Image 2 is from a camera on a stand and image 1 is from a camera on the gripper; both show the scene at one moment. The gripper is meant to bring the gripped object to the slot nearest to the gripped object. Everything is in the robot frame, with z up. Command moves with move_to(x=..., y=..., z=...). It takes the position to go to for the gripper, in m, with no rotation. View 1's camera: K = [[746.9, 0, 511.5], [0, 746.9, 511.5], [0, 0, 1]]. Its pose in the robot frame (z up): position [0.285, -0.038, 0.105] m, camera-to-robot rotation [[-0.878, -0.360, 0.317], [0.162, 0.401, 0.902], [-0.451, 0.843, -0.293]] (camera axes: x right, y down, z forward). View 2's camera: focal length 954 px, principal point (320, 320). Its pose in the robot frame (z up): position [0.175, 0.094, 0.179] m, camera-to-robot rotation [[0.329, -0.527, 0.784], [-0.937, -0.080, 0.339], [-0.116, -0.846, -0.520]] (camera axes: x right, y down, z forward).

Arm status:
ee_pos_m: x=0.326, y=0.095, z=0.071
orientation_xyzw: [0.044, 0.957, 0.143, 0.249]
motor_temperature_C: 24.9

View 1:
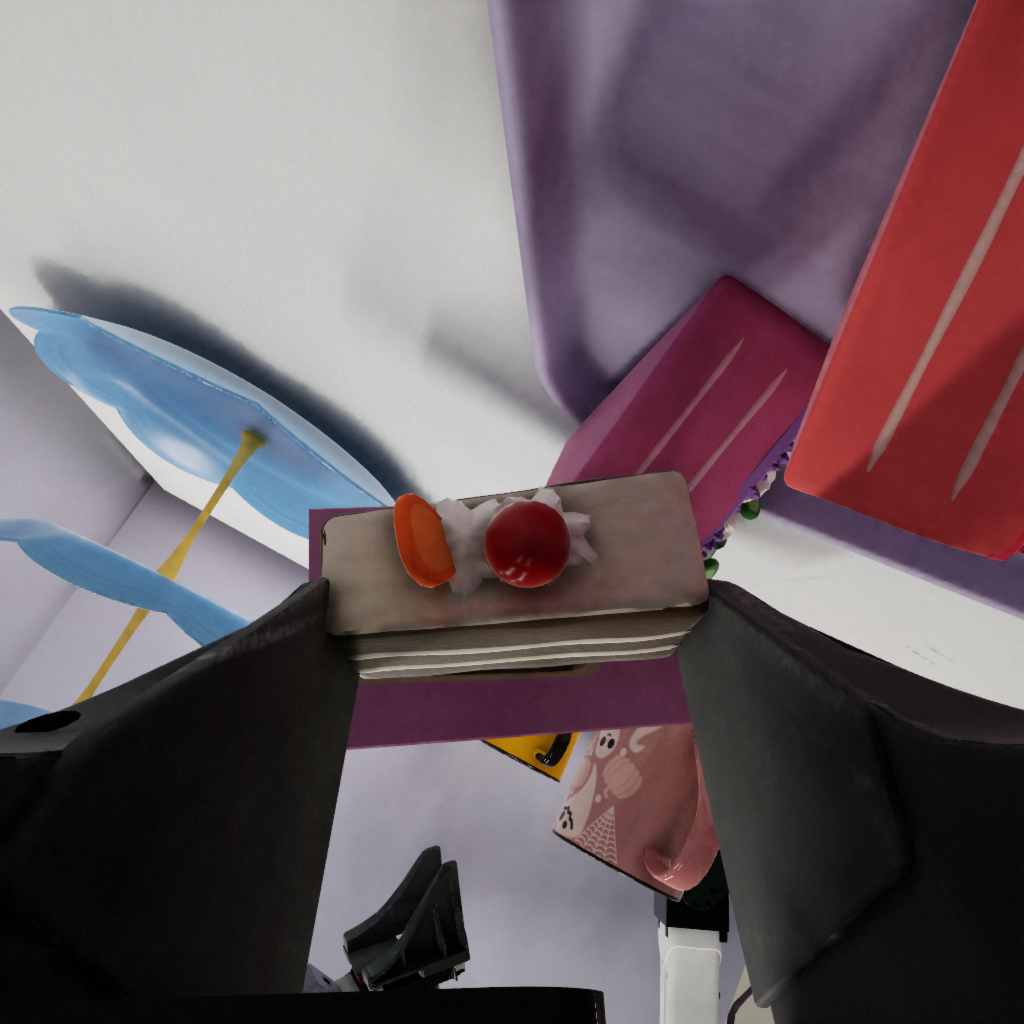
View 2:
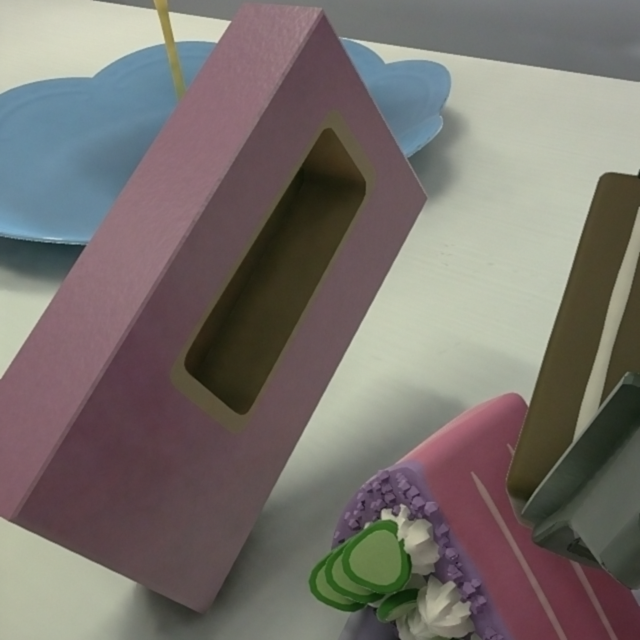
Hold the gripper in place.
move_to(x=0.326, y=0.095, z=0.071)
